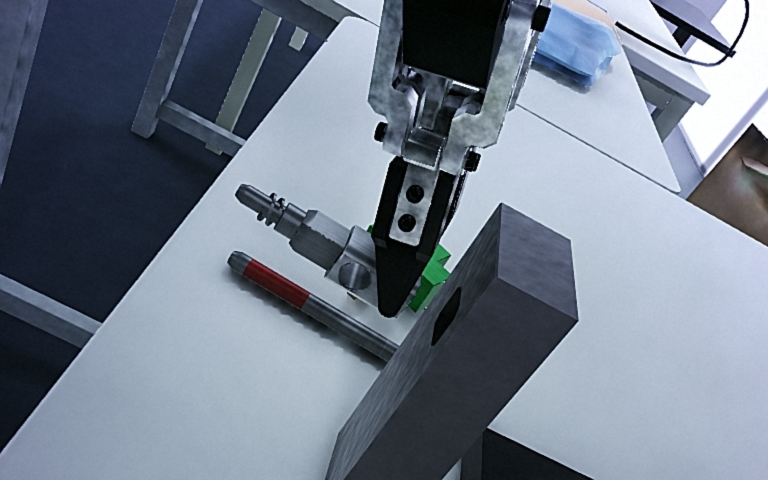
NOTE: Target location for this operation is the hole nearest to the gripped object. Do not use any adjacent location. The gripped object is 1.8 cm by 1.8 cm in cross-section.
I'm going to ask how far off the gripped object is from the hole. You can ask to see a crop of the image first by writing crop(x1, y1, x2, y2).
crop(220, 130, 550, 460)
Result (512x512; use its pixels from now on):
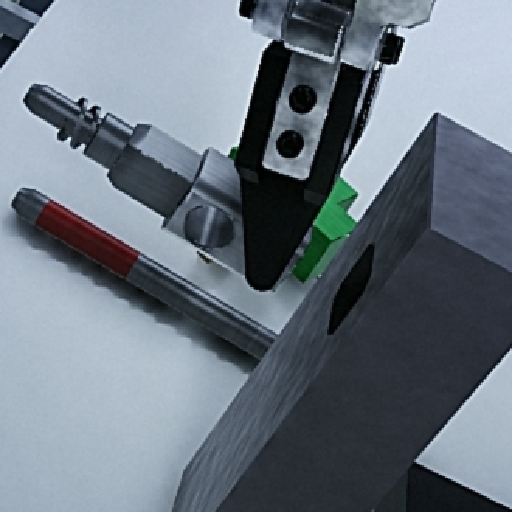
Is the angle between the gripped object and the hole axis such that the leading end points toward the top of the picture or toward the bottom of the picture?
down
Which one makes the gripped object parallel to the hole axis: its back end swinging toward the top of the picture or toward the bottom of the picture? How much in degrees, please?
3° down
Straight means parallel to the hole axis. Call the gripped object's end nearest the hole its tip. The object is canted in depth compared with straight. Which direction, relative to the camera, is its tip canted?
Away from the camera
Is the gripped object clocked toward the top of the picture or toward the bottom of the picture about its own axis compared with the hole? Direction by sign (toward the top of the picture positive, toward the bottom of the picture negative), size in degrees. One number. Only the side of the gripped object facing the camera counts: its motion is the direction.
-1
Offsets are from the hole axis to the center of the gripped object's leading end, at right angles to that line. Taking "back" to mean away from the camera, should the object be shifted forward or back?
forward
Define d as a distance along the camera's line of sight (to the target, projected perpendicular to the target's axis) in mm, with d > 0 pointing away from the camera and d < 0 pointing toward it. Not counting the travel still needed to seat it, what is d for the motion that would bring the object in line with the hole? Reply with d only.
-14
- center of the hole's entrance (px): [351, 288]
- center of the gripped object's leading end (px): [293, 252]
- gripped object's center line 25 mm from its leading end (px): [200, 196]
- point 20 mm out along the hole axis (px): [270, 246]
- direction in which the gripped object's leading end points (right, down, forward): [0.84, 0.52, 0.15]
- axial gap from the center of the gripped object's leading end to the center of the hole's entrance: 12 mm
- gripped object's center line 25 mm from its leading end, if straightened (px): [196, 202]
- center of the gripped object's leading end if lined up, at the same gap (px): [301, 262]
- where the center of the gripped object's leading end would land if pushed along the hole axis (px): [340, 278]
